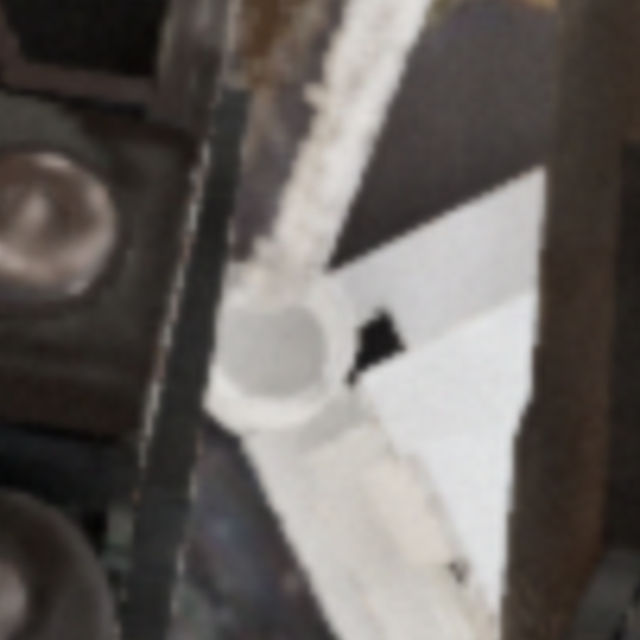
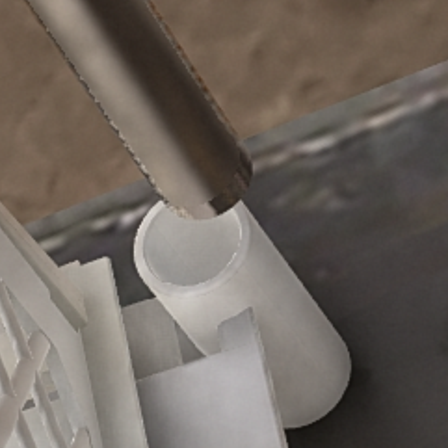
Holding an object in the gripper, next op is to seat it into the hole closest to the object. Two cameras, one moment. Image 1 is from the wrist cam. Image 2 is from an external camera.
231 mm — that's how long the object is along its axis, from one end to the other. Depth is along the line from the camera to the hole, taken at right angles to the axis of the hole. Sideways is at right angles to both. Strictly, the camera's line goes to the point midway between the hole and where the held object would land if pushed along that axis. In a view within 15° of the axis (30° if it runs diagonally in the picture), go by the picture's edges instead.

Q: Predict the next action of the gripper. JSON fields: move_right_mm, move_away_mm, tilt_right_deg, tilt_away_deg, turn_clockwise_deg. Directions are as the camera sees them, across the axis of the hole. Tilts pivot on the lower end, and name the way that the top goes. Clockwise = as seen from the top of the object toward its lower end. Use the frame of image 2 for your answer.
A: {"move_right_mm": -7.8, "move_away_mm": 4.8, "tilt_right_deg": -1, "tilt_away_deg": 2, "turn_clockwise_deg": 0}
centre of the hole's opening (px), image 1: (276, 335)
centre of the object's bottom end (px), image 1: (262, 247)
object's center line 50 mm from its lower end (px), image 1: (280, 170)
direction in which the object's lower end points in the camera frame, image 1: [-0.02, 0.19, 0.98]
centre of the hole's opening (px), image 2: (191, 239)
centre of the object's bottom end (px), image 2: (205, 175)
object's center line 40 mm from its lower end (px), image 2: (122, 53)
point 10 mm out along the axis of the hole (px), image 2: (170, 211)
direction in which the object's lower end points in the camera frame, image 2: [0.32, 0.45, 0.83]
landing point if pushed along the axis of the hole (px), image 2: (245, 230)
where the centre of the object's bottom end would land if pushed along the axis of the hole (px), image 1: (257, 265)

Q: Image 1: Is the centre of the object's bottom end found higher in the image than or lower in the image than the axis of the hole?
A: higher

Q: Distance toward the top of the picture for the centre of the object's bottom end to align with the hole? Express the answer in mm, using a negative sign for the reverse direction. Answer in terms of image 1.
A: -8.9
